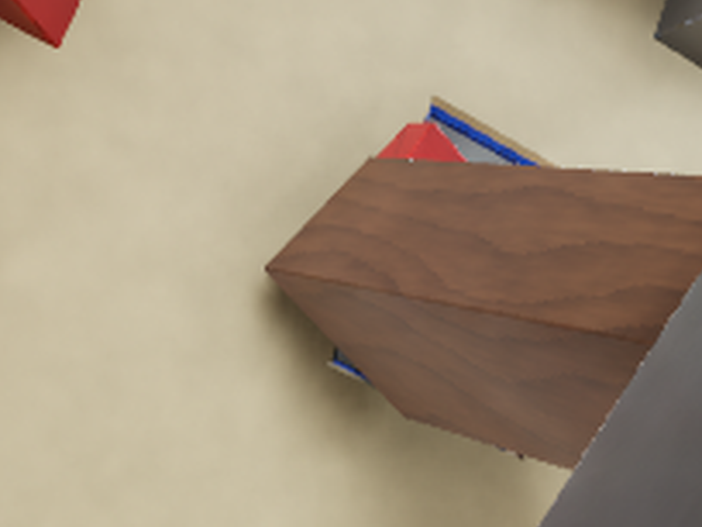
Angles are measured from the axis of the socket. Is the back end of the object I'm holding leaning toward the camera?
Yes.
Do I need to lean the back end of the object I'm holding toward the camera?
No.
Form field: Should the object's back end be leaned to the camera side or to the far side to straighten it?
The back end should be leaned 5° to the far side.
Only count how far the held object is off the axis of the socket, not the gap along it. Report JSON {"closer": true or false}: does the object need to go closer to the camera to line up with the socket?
{"closer": false}
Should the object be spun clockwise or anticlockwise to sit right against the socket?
anticlockwise
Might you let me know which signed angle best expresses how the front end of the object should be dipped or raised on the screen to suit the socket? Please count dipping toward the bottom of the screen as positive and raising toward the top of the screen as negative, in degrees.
+10°
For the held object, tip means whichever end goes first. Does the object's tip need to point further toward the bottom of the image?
Yes
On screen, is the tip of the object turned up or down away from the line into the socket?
up
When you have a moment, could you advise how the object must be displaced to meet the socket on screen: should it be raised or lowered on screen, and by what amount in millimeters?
Lowered, 3.3 mm
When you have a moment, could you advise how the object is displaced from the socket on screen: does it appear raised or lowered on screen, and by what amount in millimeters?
Raised, 3.3 mm
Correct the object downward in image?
Yes
